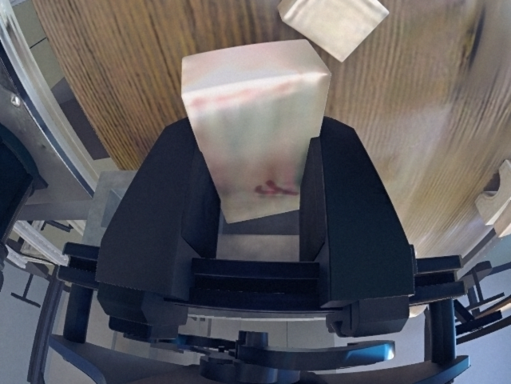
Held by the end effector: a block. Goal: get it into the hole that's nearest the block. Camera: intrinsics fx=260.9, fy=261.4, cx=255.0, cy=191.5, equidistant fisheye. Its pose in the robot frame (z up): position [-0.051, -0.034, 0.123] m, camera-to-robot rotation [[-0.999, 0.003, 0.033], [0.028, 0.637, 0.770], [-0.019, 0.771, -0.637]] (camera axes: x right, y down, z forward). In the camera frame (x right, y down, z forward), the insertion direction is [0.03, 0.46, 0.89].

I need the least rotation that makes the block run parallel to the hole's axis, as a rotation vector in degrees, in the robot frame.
[-2, 0, -1]
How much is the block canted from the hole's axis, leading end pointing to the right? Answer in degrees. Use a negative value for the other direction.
1
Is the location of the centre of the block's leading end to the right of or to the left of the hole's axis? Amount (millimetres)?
0 mm
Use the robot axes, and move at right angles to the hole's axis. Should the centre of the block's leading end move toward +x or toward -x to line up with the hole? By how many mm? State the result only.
0 mm
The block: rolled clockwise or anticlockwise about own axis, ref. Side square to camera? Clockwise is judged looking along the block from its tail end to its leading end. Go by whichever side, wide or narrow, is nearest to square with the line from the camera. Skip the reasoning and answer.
Anticlockwise
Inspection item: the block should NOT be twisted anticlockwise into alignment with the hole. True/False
True
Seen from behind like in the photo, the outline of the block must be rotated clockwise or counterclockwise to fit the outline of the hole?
clockwise
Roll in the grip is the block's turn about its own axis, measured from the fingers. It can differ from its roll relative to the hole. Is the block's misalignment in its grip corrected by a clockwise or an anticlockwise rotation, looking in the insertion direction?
Clockwise
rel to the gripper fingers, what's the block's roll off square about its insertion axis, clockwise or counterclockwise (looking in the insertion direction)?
counterclockwise
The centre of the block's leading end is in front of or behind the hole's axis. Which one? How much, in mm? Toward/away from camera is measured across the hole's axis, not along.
Behind, 4 mm
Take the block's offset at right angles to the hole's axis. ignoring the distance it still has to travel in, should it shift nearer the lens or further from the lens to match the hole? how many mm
nearer the lens, 4 mm
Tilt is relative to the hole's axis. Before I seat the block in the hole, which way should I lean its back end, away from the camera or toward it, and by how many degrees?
Toward the camera, by 2 degrees.
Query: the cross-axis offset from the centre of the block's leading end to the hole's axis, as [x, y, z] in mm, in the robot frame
[0.3, 0.8, 3.9]
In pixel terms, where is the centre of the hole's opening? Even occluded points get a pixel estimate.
x=260, y=211
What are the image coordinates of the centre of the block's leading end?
x=261, y=199
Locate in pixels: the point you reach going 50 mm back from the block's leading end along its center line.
x=254, y=95
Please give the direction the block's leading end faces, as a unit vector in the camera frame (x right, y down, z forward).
[0.05, 0.49, 0.87]
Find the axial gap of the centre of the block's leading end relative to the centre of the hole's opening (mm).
2 mm
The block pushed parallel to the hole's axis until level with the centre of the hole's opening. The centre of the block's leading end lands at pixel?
x=261, y=201
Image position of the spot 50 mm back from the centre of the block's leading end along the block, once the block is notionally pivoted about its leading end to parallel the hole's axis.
x=258, y=99
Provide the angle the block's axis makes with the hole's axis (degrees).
2 degrees
